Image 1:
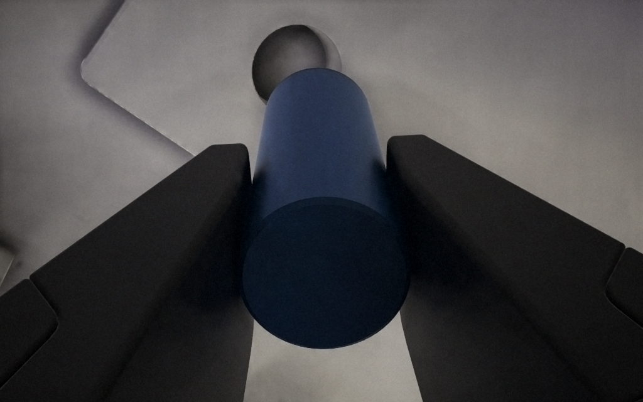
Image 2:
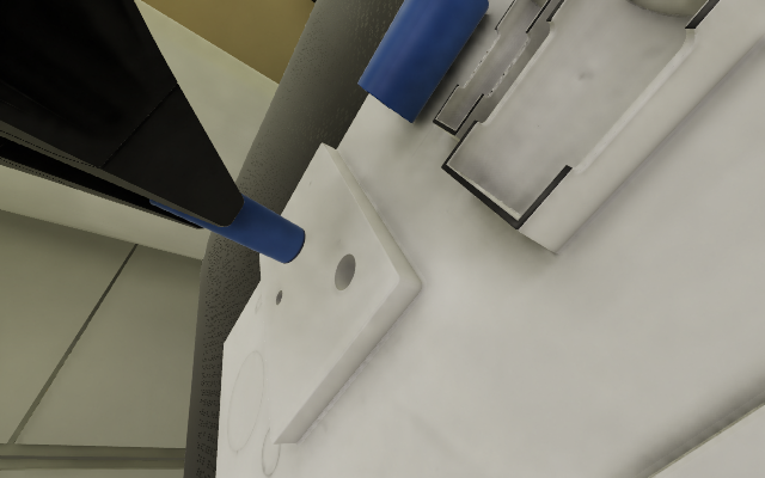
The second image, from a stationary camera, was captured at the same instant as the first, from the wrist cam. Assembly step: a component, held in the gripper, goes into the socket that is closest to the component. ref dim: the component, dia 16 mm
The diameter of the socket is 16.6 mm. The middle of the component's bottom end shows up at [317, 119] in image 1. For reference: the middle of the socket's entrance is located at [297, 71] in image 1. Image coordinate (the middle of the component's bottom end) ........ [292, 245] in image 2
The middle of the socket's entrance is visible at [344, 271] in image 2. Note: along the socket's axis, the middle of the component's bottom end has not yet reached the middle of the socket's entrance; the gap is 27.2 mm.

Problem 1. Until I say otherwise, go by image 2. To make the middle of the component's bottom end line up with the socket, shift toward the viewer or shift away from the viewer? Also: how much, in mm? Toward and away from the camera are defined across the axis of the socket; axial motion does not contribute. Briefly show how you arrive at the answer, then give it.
Image 2: leading end at [292, 245], socket at [344, 271]
Image 1: leading end at [317, 119], socket at [297, 71]
Let g be the gap along the axis, d the offset away from image 2's camera, and s the offset downward in image 2
s ≈ -4.1 mm
In image 2 it looks 22.8 mm out along the axis: 0.87 g + 0.49 d + 0.01 s = 22.8
In image 1 it looks 6.4 mm out along the axis: 0.22 g + 0.86 d - 0.46 s = 6.4
Solving: g = 27.2 mm, d = -1.7 mm
Final answer: 1.7 mm away
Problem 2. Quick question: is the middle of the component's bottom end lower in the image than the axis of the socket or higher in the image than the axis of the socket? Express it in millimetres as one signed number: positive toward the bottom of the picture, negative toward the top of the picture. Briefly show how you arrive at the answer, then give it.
Leading end at [292, 245], socket at [344, 271]
Gap along the axis ≈ 27.2 mm
Pushed straight in, it lands at [348, 263]
Its miss has a component of 9.1 px toward the top of the picture
Scale that way ≈ 2.24 px/mm
Offset = 9.1 / 2.24 = 4.1 mm
Final answer: -4.1
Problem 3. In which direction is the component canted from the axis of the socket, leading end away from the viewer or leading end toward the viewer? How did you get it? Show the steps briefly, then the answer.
Leading end at [292, 245]
20 mm back along its center line: [248, 223]
If it were straight, that would be at [242, 229]
The difference has a component of 2.1 px toward the viewer
At about 0.6 px/mm, that's 2.1 / 0.6 = 3.5 mm
Its tail end leans asin(3.5 / 20) = 10° that way, so its leading end points away from the viewer
Final answer: Away
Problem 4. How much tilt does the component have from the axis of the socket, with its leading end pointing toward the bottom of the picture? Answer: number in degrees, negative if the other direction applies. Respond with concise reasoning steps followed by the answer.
Leading end at [292, 245]
20 mm back along its center line: [248, 223]
If it were straight, that would be at [242, 229]
The difference has a component of 7.8 px toward the top of the picture
At about 2.77 px/mm, that's 7.8 / 2.77 = 2.8 mm
Its tail end leans asin(2.8 / 20) = 8° that way, so its leading end points toward the bottom of the picture
Final answer: 8
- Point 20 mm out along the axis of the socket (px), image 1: [320, 86]
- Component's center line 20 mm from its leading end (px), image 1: [319, 166]
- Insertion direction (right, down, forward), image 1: [-0.21, -0.28, 0.94]
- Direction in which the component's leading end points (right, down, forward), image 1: [-0.02, -0.40, 0.92]
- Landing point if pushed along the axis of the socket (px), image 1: [287, 92]
